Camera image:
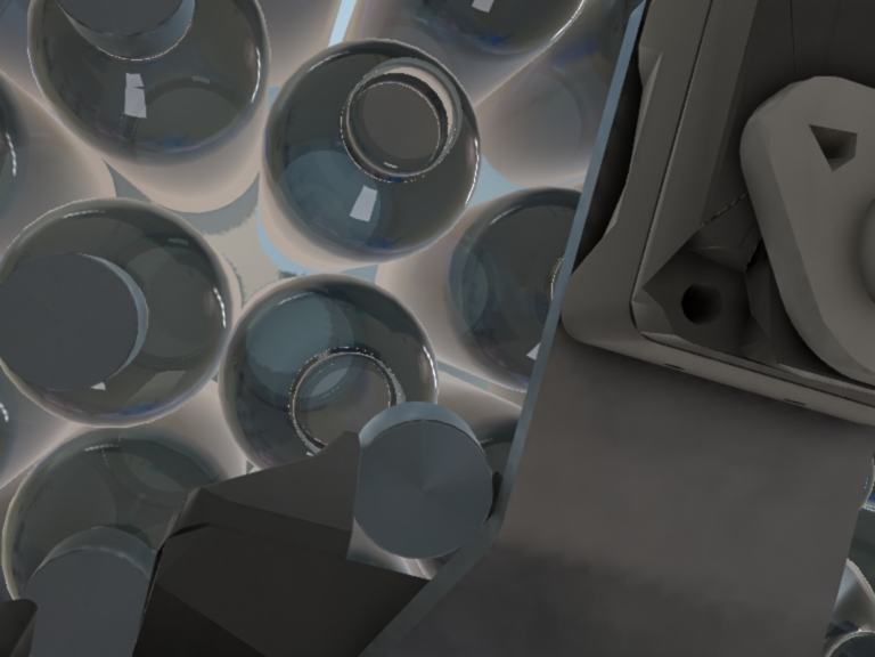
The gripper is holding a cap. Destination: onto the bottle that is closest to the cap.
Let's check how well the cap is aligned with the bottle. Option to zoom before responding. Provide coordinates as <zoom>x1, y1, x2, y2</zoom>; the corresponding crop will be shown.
<zoom>270, 220, 640, 590</zoom>
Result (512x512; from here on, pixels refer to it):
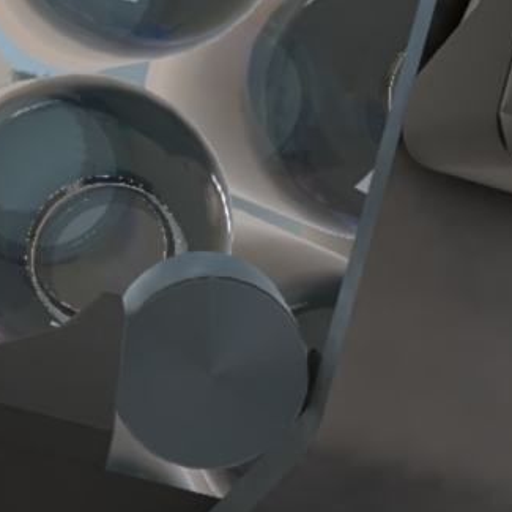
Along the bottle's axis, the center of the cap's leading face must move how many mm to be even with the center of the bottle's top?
Unclear from nearly end-on: about 0 to 15 mm. A look from the side would settle it.
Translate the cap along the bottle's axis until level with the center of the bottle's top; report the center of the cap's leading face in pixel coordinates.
[189, 327]
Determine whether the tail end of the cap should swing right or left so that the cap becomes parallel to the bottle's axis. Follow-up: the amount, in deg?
right, 6.1°
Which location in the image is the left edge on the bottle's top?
[36, 268]
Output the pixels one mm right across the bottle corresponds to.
6.3
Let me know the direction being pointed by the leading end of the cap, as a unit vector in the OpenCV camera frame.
[-0.10, -0.13, 0.99]
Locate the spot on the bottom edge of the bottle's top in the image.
[114, 343]
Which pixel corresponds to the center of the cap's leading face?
[201, 340]
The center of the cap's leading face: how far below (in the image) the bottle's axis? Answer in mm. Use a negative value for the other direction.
10.1
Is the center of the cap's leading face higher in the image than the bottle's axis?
no
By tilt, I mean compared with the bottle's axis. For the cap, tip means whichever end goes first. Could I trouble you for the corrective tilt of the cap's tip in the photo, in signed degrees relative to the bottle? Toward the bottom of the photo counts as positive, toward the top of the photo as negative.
+4.7°
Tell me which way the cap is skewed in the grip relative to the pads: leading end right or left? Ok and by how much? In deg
right, 0.1°
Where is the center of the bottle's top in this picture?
[114, 266]
